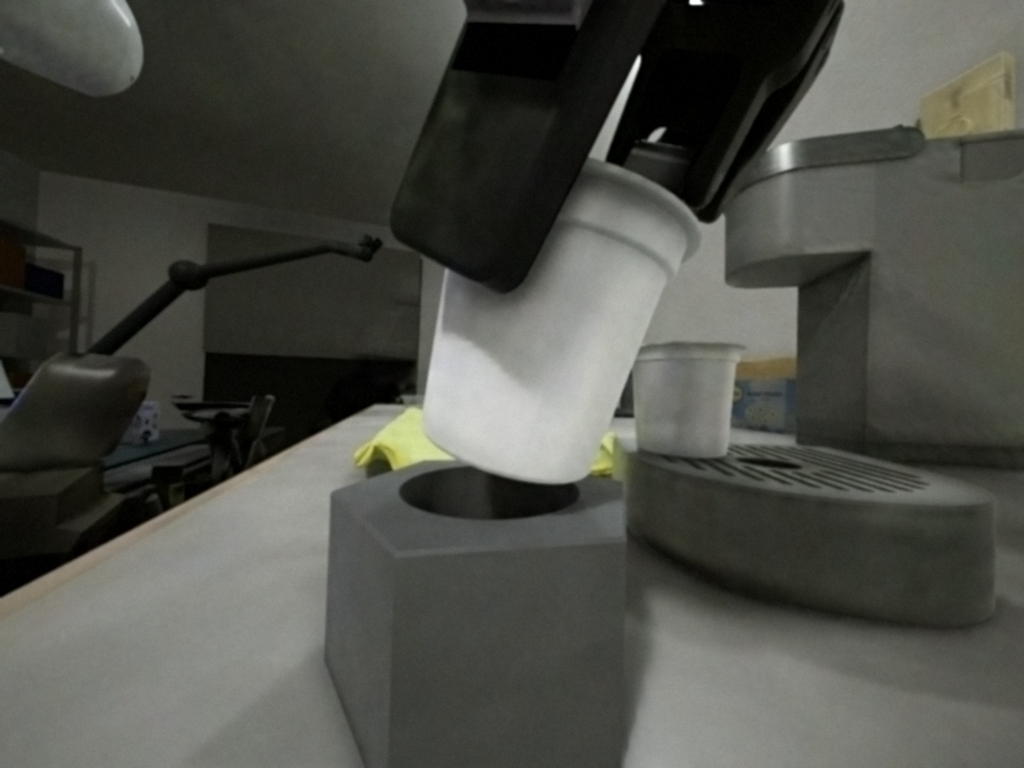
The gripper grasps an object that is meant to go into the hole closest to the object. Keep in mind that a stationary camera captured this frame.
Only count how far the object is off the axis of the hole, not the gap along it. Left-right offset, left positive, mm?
-3 mm
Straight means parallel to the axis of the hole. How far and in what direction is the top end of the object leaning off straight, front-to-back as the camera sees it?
9° toward the camera
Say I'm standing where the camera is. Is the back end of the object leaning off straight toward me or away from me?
Toward
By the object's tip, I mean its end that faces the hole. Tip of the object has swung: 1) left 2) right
1
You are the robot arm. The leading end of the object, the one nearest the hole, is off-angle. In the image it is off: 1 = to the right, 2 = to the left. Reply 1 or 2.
2
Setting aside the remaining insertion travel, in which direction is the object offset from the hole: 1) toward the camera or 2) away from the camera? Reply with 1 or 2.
1
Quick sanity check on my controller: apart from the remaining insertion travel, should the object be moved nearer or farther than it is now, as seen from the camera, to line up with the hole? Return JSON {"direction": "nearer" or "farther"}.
{"direction": "farther"}
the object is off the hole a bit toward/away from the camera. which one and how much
toward, 5 mm
